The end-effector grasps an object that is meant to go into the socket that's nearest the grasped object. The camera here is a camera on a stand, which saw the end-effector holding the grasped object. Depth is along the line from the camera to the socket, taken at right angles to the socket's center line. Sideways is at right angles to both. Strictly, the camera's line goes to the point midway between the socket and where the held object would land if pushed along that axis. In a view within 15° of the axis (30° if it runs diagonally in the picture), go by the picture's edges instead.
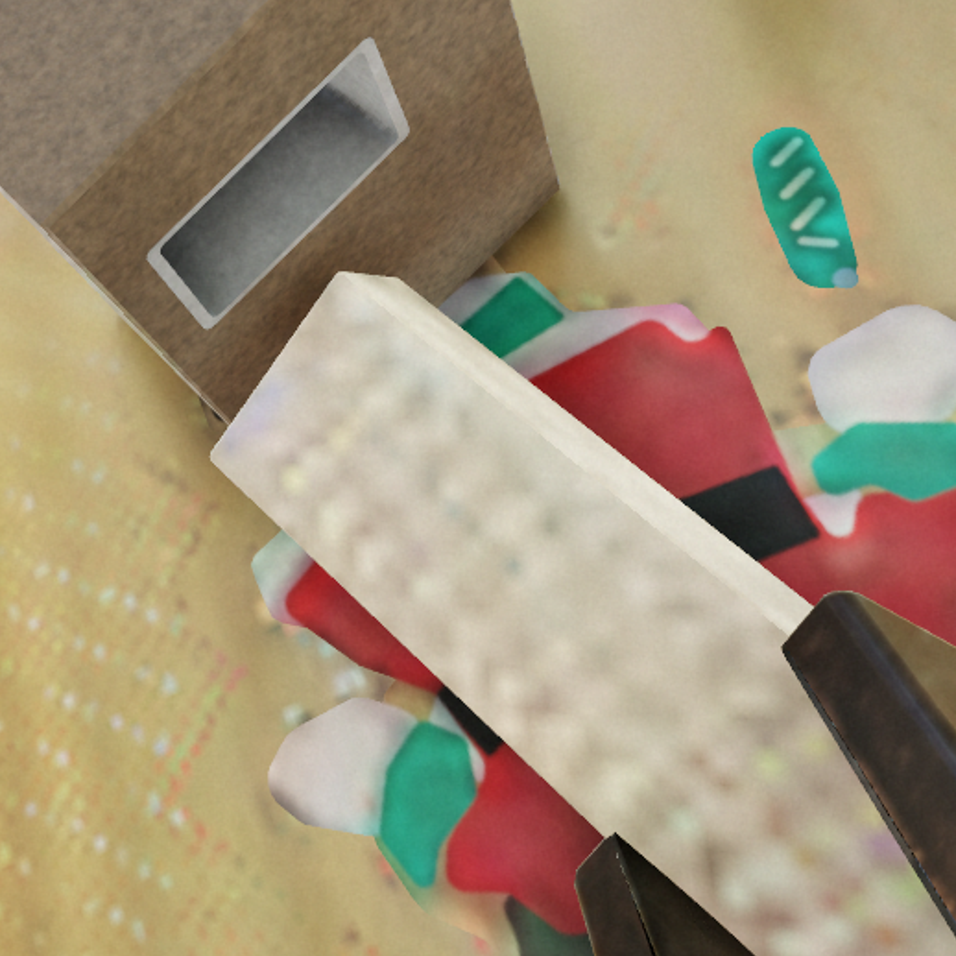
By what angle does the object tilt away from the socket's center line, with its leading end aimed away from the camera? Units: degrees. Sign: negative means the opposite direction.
-5

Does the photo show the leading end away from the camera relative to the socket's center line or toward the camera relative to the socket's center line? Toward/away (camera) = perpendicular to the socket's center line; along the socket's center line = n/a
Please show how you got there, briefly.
Leading end at (301, 365), socket at (284, 191)
Gap along the axis ≈ 7.0 mm
Pushed straight in, it lands at (257, 324)
Its miss has a component of 69.5 px away from the camera
Scale that way ≈ 4.74 px/mm
Offset = 69.5 / 4.74 = 14.7 mm
Answer: Away

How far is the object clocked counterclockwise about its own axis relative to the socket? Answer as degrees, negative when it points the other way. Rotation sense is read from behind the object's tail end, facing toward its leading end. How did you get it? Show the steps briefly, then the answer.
Across its leading end, its midline runs from (238, 454) to (368, 271)
Matched to the socket, that would run from (221, 450) to (381, 280)
So it's rolled about 23° counterclockwise
Answer: 23

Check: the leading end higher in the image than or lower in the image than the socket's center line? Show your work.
Leading end at (301, 365), socket at (284, 191)
Gap along the axis ≈ 7.0 mm
Pushed straight in, it lands at (257, 324)
Its miss has a component of 117.5 px down in the image
Scale that way ≈ 9.8 px/mm
Offset = 117.5 / 9.8 = 12.0 mm
Answer: Lower

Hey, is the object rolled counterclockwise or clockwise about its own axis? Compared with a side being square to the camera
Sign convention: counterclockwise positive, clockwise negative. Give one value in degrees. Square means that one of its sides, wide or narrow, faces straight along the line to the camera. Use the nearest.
17

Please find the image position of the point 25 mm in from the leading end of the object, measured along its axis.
(489, 527)

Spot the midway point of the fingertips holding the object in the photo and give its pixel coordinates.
(792, 791)

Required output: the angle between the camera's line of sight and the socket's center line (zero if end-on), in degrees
60

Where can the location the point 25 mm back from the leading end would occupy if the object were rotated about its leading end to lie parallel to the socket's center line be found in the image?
(479, 530)

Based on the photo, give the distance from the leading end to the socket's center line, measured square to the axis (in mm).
18.9
